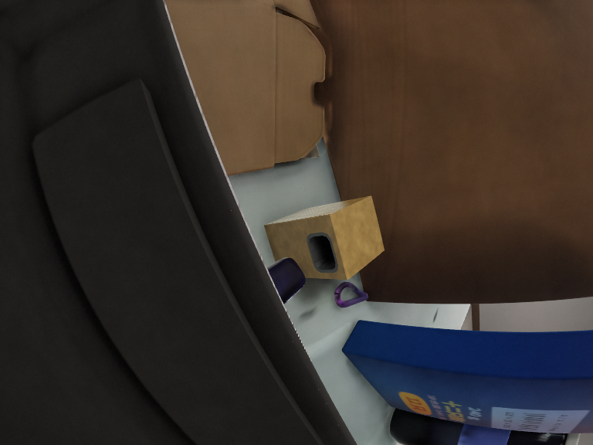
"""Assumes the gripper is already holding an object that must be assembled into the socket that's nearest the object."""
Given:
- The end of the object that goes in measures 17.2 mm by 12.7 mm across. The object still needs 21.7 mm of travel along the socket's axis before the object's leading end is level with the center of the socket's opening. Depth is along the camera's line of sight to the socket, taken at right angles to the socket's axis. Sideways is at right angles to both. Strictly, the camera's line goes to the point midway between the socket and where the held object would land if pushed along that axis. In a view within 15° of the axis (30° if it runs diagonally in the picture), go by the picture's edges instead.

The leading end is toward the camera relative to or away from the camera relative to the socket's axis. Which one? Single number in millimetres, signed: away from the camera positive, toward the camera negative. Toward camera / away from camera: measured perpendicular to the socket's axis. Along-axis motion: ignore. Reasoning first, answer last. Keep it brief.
Leading end at [294, 270], socket at [322, 253]
Gap along the axis ≈ 21.7 mm
Pushed straight in, it lands at [322, 253]
Its miss has a component of 0.3 px toward the camera
Scale that way ≈ 1.33 px/mm
Offset = 0.3 / 1.33 = 0.2 mm
So: -0.2

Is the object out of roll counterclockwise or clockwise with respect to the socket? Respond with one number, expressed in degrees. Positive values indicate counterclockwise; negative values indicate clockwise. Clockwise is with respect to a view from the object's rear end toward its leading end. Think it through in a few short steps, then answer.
Across its leading end, its midline runs from [286, 258] to [301, 281]
Matched to the socket, that would run from [289, 257] to [298, 281]
So it's rolled about 18° counterclockwise
So: 18

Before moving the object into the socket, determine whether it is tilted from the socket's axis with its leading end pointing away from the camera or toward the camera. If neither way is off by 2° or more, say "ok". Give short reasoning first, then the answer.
Leading end at [294, 270]
10 mm back along its center line: [281, 280]
If it were straight, that would be at [278, 278]
The difference has a component of 0.9 px toward the camera
At about 1.24 px/mm, that's 0.9 / 1.24 = 0.7 mm
Its rear end leans asin(0.7 / 10) = 4° that way, so its leading end points away from the camera
So: away

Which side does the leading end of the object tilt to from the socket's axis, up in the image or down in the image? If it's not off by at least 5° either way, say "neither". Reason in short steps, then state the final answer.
Leading end at [294, 270]
10 mm back along its center line: [281, 280]
If it were straight, that would be at [278, 278]
The difference has a component of 2.9 px down in the image
At about 2.23 px/mm, that's 2.9 / 2.23 = 1.3 mm
Its rear end leans asin(1.3 / 10) = 7° that way, so its leading end points up in the image
So: up
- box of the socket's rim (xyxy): [309, 235, 335, 269]
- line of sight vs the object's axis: 49°
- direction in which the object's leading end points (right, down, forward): [0.57, -0.36, 0.74]
